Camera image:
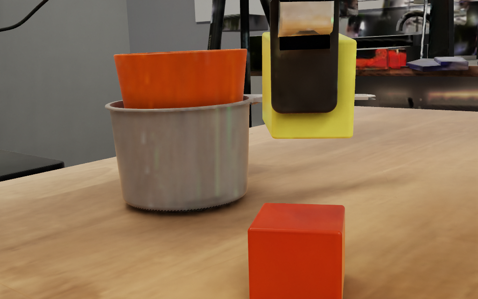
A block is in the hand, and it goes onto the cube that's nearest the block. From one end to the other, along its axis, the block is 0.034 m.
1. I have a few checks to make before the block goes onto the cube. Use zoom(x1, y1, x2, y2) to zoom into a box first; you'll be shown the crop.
zoom(200, 60, 390, 250)
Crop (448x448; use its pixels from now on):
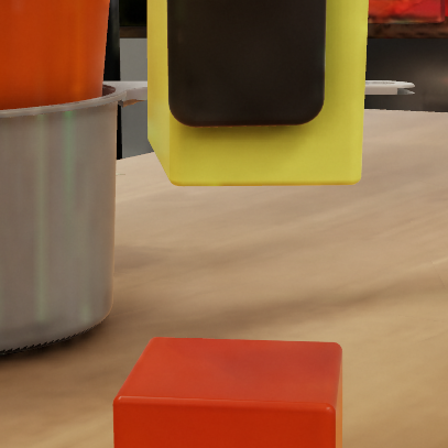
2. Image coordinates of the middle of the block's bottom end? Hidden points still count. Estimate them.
(247, 163)
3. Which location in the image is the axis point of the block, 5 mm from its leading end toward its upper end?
(248, 133)
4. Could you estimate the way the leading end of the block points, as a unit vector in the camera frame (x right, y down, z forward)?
[0.01, 0.95, 0.30]
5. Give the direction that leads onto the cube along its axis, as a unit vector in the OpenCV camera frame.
[0.04, 0.98, 0.18]
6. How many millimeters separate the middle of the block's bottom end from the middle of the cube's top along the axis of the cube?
31 mm
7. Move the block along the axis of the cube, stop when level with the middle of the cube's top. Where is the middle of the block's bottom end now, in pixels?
(251, 351)
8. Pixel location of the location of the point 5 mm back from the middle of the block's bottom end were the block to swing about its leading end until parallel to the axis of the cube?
(247, 132)
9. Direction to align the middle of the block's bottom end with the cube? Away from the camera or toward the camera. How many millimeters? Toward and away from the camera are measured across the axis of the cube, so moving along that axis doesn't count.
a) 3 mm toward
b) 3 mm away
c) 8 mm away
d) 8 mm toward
d
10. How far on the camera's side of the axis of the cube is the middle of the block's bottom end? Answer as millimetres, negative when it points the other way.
-8
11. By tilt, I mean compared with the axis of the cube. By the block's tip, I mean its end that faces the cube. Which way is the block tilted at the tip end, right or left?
Left
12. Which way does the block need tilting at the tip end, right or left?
Right
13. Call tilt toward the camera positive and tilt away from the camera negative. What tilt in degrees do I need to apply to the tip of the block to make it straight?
+6.7°
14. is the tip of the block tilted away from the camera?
yes
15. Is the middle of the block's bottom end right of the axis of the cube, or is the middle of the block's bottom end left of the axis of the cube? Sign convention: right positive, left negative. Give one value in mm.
3
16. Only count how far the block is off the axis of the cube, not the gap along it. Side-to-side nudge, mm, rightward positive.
-3 mm
